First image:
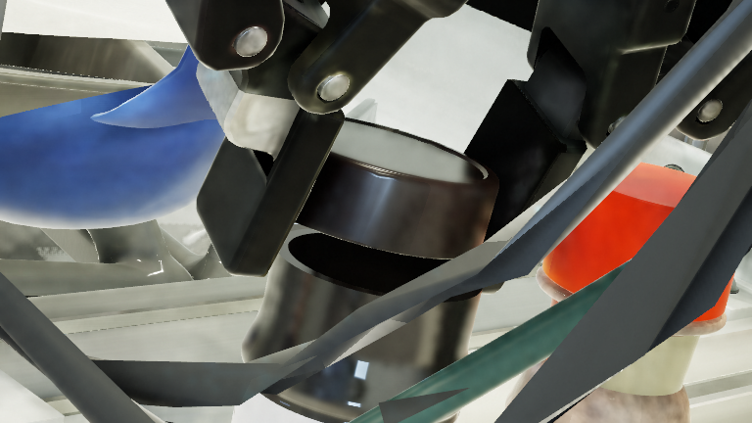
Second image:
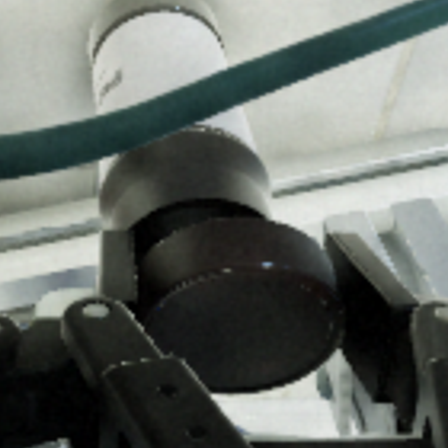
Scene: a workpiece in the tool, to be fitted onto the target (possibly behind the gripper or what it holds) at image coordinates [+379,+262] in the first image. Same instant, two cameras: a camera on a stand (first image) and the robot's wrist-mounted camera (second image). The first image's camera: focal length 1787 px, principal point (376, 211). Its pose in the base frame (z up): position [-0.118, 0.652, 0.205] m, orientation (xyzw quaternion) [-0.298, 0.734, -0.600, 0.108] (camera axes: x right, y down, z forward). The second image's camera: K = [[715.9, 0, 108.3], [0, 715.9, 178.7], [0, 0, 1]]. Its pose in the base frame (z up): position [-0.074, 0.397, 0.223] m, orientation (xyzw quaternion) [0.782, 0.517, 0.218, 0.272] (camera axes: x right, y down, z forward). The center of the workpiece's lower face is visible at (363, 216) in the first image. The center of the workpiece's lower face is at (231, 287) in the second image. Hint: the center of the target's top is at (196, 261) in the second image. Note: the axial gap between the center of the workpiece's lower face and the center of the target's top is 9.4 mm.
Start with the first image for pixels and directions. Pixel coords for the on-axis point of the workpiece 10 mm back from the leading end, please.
(377, 165)
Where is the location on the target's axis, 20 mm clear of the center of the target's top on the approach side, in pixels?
(400, 161)
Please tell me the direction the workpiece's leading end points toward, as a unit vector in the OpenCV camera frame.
[-0.26, 0.94, 0.22]
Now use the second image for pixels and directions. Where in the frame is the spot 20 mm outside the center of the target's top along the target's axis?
(210, 329)
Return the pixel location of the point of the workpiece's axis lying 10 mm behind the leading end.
(236, 323)
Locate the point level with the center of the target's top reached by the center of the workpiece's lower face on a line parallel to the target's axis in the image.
(223, 257)
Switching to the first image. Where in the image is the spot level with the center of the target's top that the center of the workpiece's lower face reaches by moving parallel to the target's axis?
(353, 264)
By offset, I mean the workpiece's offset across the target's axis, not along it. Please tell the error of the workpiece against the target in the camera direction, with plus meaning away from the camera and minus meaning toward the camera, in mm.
-5 mm
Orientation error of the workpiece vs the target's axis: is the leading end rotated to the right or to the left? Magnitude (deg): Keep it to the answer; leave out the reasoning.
left, 4°
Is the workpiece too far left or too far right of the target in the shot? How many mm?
Left, 5 mm
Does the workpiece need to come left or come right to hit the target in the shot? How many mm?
Right, 5 mm
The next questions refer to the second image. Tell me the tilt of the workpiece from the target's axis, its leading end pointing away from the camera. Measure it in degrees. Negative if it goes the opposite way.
1
